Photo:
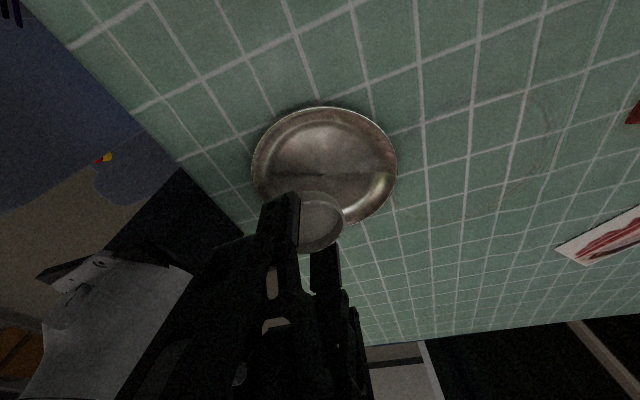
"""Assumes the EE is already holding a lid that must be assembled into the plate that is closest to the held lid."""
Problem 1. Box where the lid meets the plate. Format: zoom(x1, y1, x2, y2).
zoom(80, 30, 400, 350)
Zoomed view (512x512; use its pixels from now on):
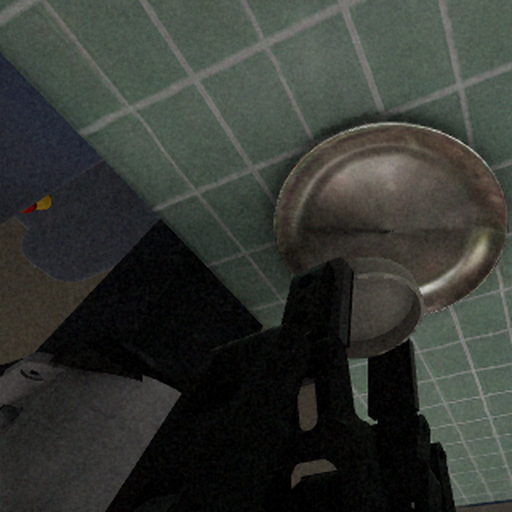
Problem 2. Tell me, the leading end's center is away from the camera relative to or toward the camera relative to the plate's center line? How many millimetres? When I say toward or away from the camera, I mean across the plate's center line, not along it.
Toward, 7 mm
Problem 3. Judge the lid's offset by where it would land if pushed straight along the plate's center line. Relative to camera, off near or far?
Near
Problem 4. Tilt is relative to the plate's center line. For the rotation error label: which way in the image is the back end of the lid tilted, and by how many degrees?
Right, 13°
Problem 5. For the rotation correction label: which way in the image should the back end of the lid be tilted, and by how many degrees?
Left, 13°
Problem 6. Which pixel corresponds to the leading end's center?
[362, 302]
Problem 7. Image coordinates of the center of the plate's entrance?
[389, 243]
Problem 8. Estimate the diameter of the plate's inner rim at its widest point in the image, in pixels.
224 px
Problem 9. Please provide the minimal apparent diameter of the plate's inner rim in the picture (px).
189 px
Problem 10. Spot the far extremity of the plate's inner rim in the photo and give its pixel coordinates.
[386, 319]
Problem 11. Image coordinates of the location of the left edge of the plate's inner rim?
[277, 242]
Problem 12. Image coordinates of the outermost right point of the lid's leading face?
[417, 294]
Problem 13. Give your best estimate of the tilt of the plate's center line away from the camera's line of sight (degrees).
35°
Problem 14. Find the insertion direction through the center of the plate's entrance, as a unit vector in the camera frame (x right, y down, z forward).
[-0.01, -0.64, 0.76]
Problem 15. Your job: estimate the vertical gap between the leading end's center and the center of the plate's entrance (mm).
58 mm
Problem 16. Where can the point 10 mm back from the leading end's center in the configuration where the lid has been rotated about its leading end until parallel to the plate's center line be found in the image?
[361, 319]
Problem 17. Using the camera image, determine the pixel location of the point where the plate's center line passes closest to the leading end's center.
[392, 313]
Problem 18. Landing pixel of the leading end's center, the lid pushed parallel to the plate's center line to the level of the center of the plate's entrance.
[366, 233]
